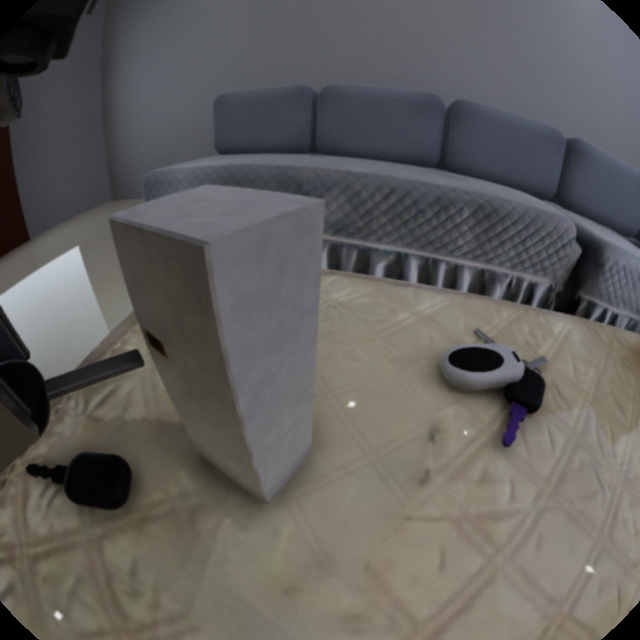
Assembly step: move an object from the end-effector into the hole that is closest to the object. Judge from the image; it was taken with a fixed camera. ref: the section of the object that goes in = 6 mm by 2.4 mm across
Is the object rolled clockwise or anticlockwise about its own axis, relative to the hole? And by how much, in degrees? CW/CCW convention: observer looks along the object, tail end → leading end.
clockwise, 13°
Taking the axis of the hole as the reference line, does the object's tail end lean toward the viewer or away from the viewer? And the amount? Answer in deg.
away, 2°
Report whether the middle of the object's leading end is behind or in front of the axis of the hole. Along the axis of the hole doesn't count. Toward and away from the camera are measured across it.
behind
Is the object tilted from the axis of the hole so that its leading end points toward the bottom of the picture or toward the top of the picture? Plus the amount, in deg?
down, 15°
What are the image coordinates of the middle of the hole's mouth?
(155, 343)
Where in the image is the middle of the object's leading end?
(141, 357)
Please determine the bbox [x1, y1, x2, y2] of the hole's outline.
[146, 331, 165, 356]
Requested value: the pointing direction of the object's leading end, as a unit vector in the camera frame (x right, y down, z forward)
[0.66, -0.26, 0.71]
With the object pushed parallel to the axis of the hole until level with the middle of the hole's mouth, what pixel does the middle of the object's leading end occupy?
(152, 349)
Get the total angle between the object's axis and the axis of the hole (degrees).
15°
